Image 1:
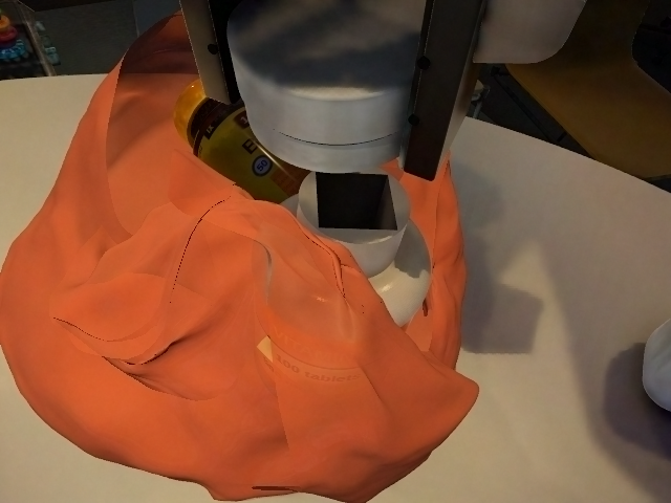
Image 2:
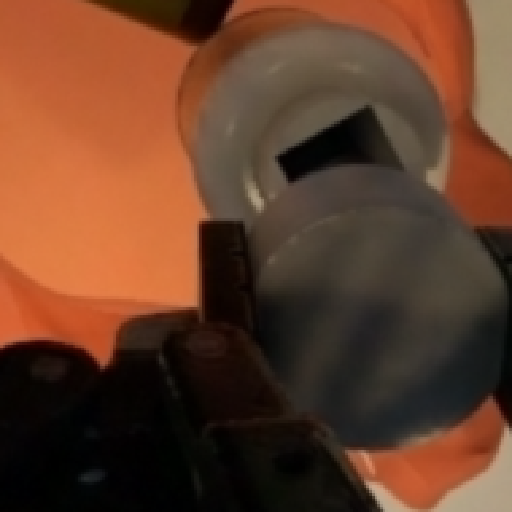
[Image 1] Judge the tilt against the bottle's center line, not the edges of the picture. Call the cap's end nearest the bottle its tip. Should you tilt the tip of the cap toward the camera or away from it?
toward
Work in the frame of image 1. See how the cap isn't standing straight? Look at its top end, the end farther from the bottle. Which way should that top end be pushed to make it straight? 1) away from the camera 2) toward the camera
1
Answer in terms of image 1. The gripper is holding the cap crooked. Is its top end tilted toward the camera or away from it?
toward
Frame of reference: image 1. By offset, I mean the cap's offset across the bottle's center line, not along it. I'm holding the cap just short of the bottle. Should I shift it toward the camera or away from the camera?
I should shift it away from the camera.
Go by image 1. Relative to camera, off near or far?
Near
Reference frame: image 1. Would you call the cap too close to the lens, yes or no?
Yes
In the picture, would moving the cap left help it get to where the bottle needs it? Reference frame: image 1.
No
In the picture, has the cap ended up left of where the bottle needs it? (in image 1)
Yes
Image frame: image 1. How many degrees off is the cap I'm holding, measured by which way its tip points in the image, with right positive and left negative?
6°
